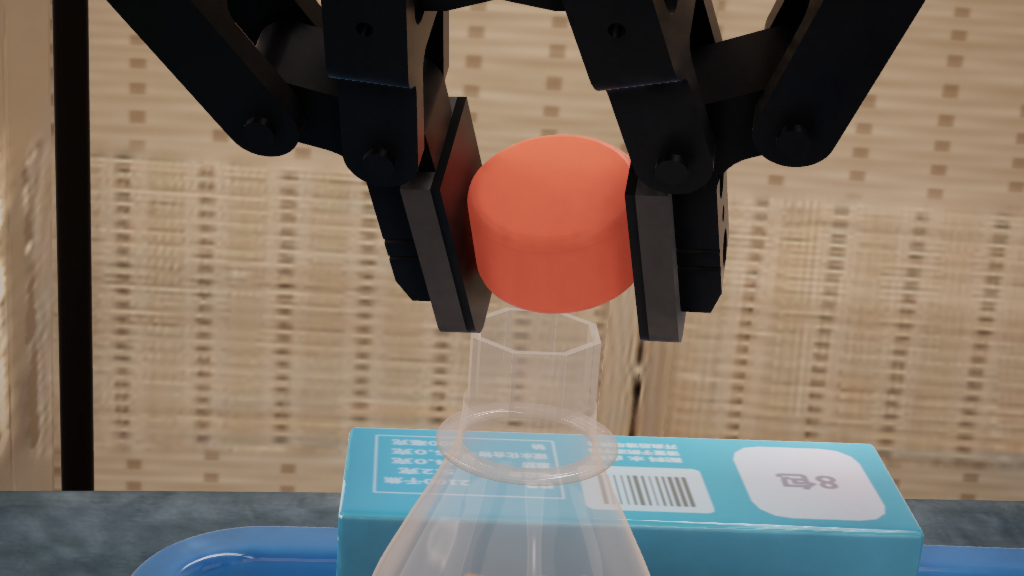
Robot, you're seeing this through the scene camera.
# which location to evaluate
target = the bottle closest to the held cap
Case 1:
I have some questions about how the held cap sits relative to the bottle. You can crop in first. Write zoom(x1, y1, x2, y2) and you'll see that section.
zoom(370, 90, 730, 450)
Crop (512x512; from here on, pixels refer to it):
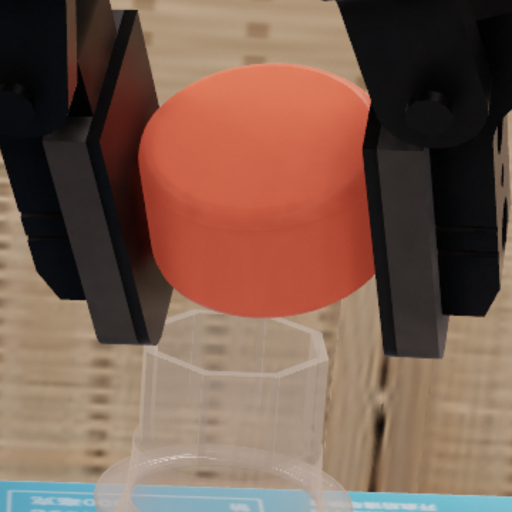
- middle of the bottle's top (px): (236, 341)
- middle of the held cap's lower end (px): (273, 240)
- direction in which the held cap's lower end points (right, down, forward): [0.10, 0.73, 0.67]
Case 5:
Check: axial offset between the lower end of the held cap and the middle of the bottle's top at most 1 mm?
no
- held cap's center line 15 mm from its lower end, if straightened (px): (283, 121)
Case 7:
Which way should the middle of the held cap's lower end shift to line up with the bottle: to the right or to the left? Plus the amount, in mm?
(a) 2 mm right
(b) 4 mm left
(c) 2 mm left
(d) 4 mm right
b
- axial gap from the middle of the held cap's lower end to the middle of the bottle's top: 15 mm
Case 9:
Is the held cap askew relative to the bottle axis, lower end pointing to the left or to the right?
right
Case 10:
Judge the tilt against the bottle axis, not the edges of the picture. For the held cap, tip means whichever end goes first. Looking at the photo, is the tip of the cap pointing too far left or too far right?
It's pointing too far right.
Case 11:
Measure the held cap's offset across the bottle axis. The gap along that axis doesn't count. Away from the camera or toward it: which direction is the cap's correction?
Away from the camera.
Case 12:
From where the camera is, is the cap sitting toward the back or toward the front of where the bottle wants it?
front
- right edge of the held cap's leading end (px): (394, 237)
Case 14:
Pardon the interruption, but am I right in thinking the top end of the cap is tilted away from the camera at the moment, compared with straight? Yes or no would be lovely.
No
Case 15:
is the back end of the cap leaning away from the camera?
no
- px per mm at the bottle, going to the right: 8.0
